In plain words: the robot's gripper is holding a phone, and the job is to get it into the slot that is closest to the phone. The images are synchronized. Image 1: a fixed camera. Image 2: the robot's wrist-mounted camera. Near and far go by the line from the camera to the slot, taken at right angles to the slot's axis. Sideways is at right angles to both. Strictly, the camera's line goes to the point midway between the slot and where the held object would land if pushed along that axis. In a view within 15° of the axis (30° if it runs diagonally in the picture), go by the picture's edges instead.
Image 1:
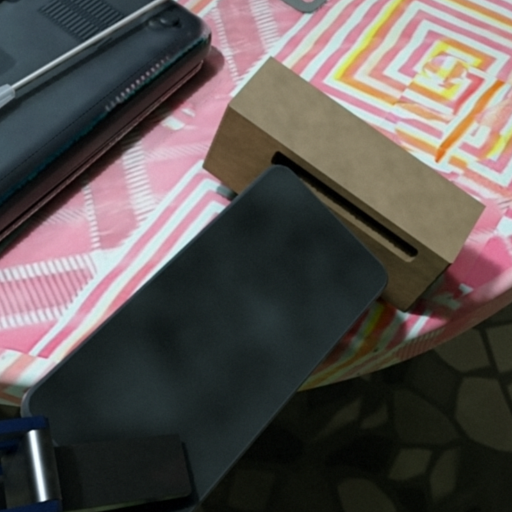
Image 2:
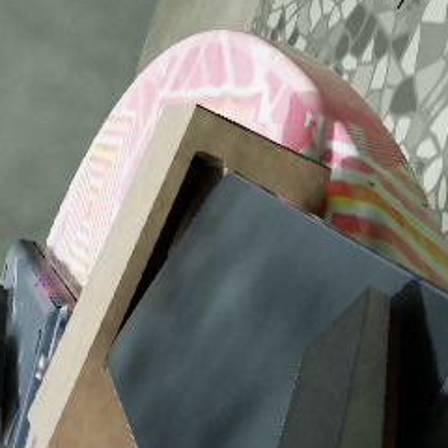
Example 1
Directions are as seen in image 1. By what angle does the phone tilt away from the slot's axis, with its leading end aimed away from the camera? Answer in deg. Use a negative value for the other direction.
+2
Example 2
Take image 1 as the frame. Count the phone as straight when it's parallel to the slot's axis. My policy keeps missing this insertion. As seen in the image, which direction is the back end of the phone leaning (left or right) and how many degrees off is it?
Left, 7 degrees
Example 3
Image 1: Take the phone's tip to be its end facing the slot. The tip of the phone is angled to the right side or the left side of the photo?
It is angled to the right side.
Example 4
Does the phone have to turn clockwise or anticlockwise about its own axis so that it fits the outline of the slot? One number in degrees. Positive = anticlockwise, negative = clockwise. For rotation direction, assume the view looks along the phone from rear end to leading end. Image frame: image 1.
+8
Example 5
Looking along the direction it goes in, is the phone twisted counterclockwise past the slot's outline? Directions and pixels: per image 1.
No.
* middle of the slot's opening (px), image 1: [343, 206]
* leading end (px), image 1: [334, 218]
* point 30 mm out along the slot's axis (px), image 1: [310, 252]
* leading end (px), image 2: [174, 267]
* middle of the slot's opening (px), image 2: [167, 263]
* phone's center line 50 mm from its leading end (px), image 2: [212, 313]
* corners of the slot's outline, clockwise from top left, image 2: [197, 147], [230, 163], [136, 382], [100, 370]
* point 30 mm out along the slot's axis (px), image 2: [195, 278]
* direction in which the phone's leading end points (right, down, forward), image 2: [-0.33, -0.10, 0.94]
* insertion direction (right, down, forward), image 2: [-0.41, -0.01, 0.91]
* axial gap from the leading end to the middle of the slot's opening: 8 mm
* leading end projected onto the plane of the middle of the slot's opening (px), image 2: [167, 263]
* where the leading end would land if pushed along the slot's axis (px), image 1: [343, 206]
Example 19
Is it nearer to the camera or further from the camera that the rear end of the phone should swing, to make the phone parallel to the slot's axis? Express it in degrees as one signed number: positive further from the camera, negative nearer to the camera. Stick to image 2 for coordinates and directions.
+1
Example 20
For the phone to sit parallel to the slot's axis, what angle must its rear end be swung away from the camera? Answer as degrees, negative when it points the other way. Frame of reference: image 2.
+1
